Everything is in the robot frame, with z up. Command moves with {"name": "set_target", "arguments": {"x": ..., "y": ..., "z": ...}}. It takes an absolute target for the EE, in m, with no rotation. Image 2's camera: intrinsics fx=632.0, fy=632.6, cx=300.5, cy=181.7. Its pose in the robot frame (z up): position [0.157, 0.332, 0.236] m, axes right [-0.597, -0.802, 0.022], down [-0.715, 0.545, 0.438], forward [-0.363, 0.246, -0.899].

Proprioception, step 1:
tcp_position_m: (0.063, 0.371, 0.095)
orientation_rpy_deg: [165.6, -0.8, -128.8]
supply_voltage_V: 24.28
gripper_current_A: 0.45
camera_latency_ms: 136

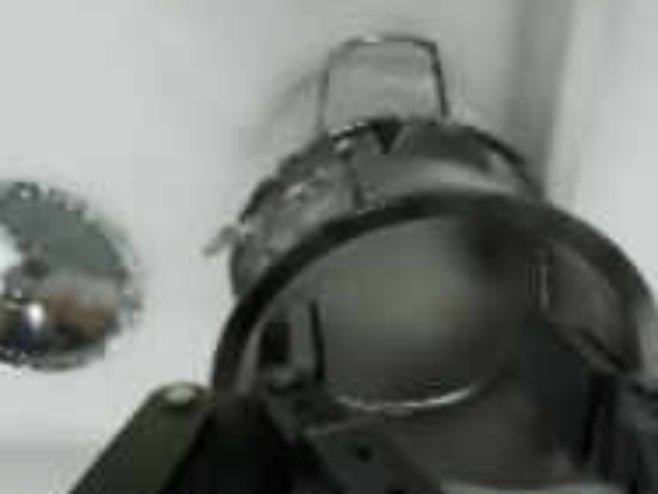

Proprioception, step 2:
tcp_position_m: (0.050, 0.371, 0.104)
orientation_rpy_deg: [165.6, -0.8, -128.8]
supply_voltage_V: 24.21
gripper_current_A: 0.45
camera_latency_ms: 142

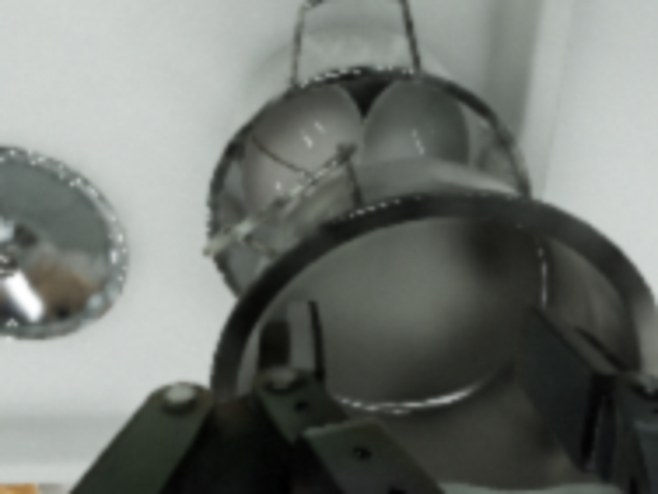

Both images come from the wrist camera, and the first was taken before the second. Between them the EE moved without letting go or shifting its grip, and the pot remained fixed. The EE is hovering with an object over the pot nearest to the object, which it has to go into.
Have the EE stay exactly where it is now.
{"name": "set_target", "arguments": {"x": 0.050, "y": 0.371, "z": 0.104}}
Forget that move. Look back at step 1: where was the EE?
(0.063, 0.371, 0.095)
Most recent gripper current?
0.45 A
